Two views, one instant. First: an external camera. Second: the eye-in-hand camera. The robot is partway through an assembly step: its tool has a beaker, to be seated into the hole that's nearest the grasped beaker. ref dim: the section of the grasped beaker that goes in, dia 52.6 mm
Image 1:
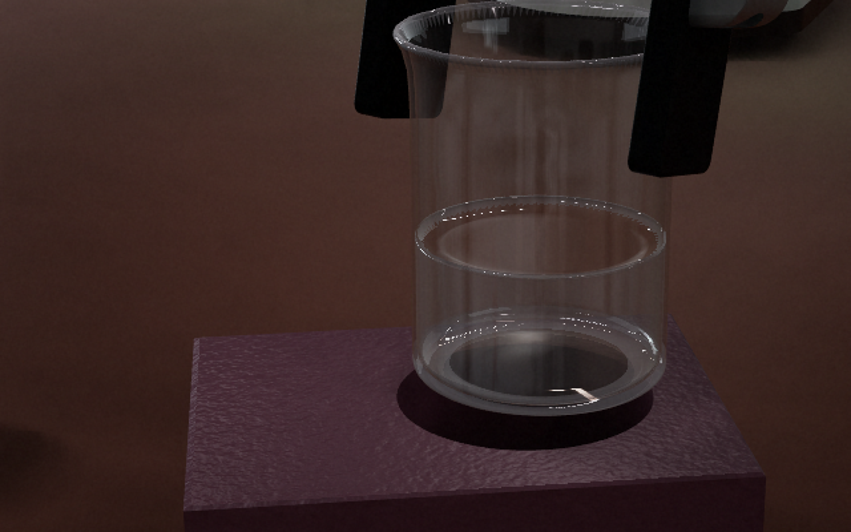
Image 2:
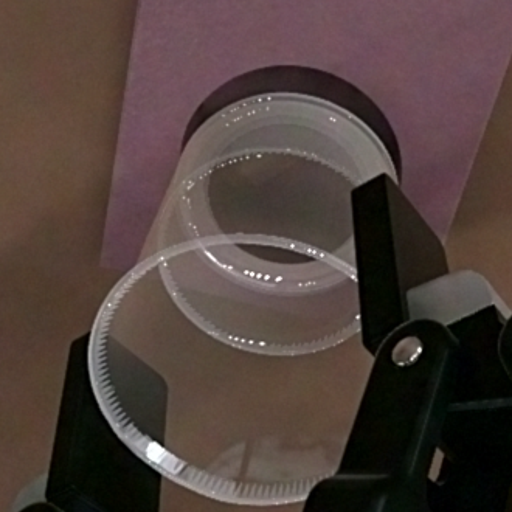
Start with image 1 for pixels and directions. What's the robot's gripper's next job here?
Move the beaker 2.9 mm left and 1.0 mm closer to the camera. Then slide it straight in.
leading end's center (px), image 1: [538, 369]
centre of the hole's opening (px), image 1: [524, 393]
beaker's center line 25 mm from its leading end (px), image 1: [540, 255]
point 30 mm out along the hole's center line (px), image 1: [524, 258]
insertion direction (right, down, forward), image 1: [0.02, 0.94, 0.35]
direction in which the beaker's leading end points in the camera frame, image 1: [0.01, 0.94, 0.33]
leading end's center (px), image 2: [286, 193]
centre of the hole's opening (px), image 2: [289, 172]
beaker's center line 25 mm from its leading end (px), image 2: [276, 246]
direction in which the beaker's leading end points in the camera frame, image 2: [0.12, -0.51, 0.85]
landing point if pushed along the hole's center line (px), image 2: [288, 183]
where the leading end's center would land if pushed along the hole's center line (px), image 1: [538, 391]
